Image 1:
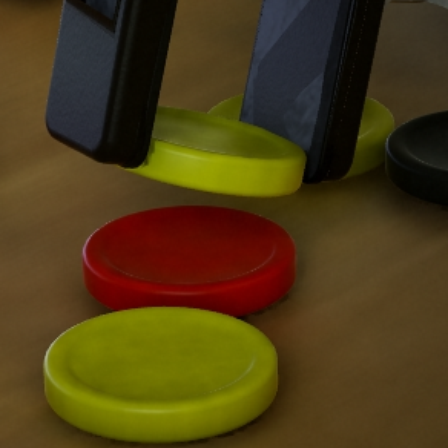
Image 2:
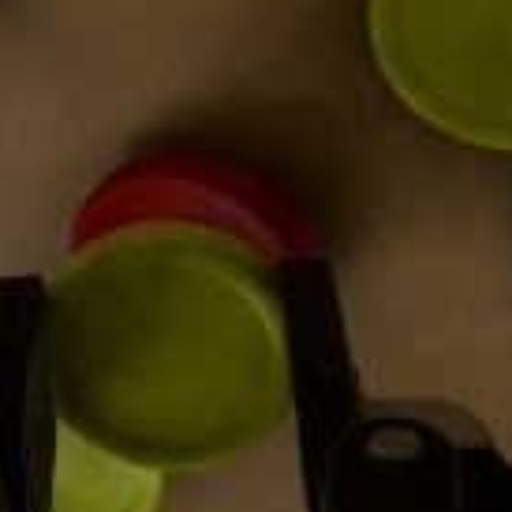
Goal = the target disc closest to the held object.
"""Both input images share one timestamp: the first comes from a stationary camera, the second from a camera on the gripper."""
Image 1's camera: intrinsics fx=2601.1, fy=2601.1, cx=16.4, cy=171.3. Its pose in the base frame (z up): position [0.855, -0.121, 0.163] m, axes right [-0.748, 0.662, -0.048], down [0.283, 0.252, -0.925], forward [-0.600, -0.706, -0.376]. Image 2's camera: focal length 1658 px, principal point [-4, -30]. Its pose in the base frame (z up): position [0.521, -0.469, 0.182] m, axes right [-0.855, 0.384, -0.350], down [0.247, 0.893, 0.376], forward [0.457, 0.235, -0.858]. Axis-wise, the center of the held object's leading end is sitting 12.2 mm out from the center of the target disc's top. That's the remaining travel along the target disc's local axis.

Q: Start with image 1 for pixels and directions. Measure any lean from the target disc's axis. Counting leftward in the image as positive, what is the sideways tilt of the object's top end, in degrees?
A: -13°
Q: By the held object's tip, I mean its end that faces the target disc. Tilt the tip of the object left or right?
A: Right
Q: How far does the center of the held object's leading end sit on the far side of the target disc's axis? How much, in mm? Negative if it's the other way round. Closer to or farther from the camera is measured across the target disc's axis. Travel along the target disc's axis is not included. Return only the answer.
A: 0
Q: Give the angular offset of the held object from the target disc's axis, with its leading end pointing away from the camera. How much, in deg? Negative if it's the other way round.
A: -10
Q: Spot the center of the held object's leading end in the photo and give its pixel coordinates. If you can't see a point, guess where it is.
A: [193, 167]
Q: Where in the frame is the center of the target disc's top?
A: [188, 244]
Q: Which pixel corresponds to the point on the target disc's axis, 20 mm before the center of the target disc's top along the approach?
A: [185, 119]
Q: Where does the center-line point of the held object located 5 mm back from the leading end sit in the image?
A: [200, 135]
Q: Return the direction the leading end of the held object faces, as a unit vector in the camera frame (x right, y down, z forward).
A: [-0.18, 0.96, 0.22]
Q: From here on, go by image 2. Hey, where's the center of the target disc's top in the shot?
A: [185, 278]
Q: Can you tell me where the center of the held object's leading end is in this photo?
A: [167, 335]
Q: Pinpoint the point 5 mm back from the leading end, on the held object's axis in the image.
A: [168, 357]
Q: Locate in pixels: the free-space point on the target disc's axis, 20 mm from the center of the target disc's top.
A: [142, 369]
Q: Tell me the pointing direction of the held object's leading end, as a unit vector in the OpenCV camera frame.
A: [0.08, -0.32, 0.94]
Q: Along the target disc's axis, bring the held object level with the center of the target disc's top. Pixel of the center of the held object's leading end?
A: [192, 281]
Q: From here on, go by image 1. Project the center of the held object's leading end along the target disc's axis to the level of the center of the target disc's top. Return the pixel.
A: [195, 244]
